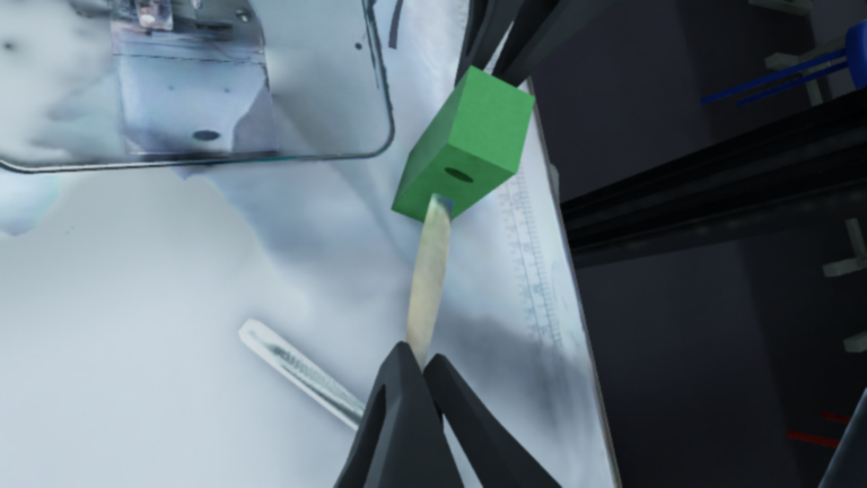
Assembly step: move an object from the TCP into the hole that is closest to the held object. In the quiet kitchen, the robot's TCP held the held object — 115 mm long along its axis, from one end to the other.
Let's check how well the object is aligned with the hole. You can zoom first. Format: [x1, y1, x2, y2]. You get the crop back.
[360, 120, 550, 310]
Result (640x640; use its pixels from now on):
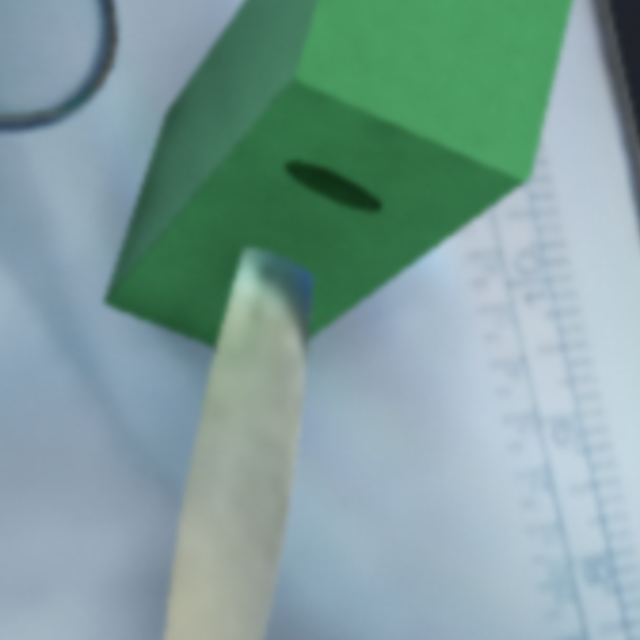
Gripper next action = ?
Tilt the object's tail end 5 degrees left and 12 degrees away from the camera, pivoting on its leading end. Move the object 3.7 mm right and 4.5 mm toward the camera. Then guide it straight in.
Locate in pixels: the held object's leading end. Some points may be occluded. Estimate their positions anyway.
[278, 266]
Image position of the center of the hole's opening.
[333, 186]
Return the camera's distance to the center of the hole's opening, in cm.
18.8 cm
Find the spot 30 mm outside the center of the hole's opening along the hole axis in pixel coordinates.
[269, 411]
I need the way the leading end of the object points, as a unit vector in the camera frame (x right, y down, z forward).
[0.15, -0.85, 0.50]
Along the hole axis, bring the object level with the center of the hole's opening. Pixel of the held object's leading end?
[299, 194]
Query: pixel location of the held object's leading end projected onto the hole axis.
[312, 259]
